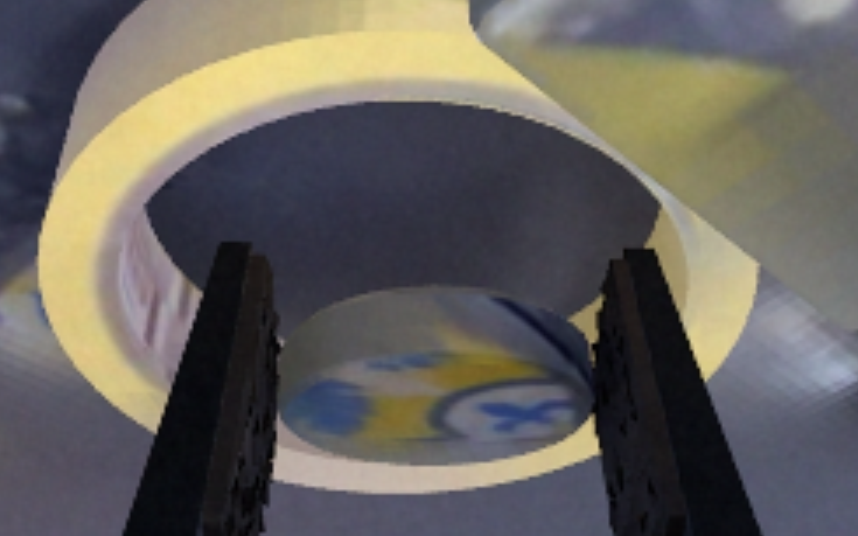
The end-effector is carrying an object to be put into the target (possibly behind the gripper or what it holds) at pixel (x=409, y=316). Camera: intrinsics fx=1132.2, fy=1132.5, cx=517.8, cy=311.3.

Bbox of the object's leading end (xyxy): [284, 280, 586, 400]

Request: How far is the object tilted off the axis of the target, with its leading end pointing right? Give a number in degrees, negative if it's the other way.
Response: 1.0
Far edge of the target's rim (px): x=415, y=464
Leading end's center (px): x=437, y=347
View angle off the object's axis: 66.5°
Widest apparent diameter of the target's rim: 570 px
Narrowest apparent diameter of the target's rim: 362 px
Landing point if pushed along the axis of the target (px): x=436, y=321
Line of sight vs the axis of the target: 51.2°
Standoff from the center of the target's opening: 5 mm
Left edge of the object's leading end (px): x=285, y=349

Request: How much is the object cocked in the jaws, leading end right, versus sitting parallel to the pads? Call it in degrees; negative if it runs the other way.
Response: -0.2

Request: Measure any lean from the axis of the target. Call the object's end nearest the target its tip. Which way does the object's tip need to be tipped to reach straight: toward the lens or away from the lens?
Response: Away from the lens, by 13.8°.

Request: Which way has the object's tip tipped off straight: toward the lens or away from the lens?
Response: Toward the lens, by 13.8°.
